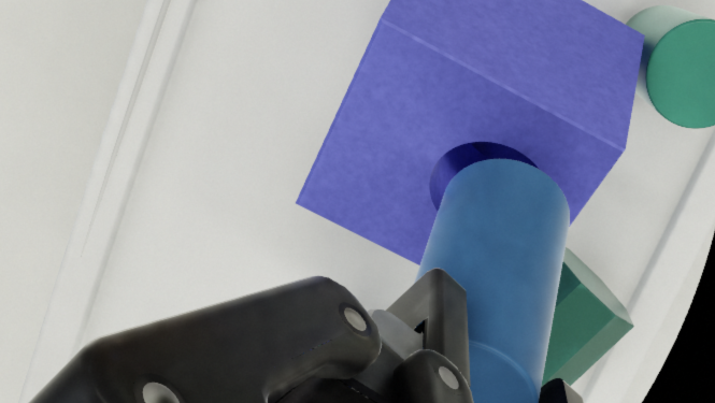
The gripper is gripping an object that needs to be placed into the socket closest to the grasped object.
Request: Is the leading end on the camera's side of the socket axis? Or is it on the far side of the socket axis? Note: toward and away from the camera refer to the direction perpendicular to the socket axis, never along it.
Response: camera's side
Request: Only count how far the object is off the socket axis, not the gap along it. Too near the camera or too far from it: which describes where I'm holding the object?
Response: Too near the camera.
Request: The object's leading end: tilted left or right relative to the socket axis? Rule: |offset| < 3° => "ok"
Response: ok
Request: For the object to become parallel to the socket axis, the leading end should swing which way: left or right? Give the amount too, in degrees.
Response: right, 1°
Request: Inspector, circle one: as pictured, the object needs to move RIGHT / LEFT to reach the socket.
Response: Left
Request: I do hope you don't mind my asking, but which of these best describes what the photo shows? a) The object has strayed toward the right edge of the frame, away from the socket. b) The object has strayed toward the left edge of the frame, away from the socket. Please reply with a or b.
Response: a
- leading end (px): (506, 211)
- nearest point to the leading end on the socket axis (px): (473, 243)
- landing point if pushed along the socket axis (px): (520, 162)
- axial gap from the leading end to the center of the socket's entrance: 20 mm
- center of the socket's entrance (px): (489, 194)
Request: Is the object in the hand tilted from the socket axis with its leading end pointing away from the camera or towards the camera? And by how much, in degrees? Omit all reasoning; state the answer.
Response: away, 1°
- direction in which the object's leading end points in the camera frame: [0.16, -0.65, 0.74]
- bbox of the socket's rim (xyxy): [429, 141, 549, 242]
